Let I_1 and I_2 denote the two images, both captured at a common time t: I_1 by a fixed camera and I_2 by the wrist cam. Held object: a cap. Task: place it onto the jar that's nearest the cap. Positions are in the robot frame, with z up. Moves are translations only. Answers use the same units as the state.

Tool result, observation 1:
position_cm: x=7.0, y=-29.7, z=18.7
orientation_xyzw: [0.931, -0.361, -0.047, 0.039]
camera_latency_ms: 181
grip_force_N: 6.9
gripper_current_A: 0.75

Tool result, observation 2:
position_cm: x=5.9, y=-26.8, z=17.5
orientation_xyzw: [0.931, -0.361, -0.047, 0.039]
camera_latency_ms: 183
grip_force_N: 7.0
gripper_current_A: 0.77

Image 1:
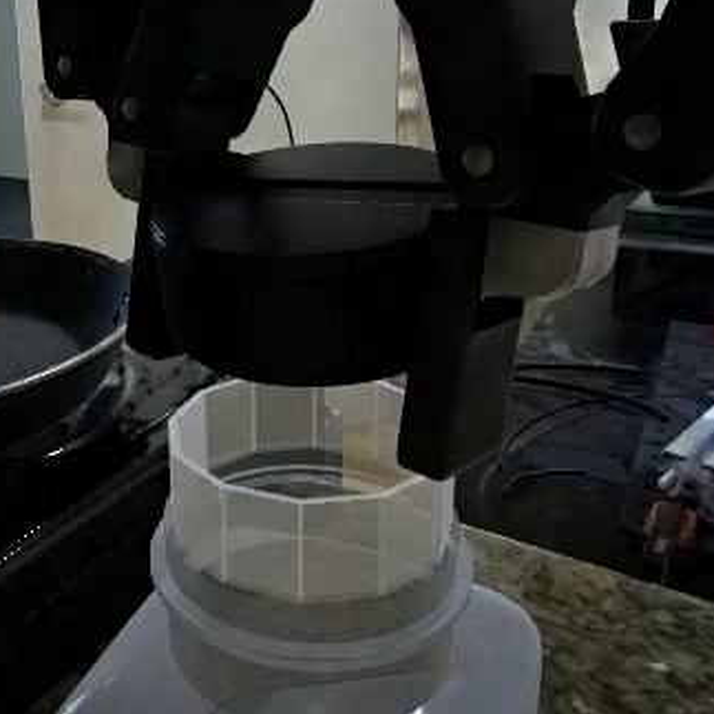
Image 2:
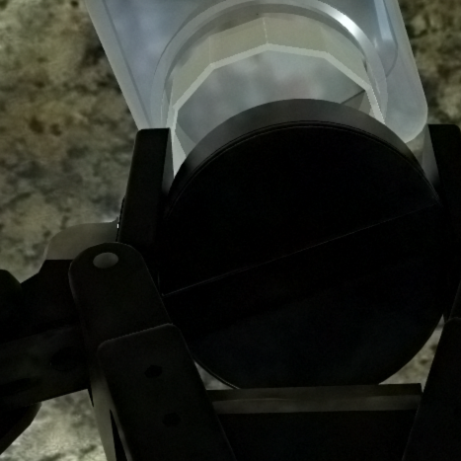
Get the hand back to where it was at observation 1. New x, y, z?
x=7.0, y=-29.7, z=18.7
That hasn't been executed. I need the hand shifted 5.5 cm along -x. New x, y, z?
x=0.4, y=-26.8, z=17.5
